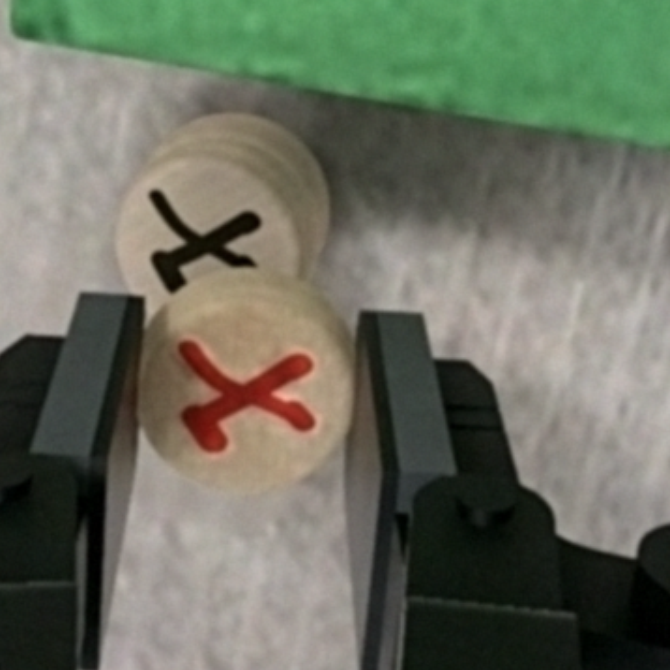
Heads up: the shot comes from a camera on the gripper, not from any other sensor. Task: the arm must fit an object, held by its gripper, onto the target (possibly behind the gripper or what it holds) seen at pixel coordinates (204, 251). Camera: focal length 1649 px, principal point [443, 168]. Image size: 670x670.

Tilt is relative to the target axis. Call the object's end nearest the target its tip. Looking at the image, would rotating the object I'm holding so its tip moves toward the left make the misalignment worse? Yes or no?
Yes
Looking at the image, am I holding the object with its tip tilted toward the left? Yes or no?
Yes
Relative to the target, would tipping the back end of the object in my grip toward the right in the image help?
No
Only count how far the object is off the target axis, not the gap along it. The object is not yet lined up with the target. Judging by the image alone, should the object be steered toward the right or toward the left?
Toward the left
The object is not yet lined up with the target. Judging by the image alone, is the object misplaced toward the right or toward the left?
Toward the right
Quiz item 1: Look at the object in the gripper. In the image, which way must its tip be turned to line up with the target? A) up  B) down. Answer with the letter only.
B
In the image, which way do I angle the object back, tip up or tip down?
Tip down
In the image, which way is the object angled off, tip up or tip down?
Tip up
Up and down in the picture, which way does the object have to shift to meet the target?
Up
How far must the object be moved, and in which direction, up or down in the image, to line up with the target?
7.9 mm up
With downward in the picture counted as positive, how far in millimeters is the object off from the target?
+7.9 mm
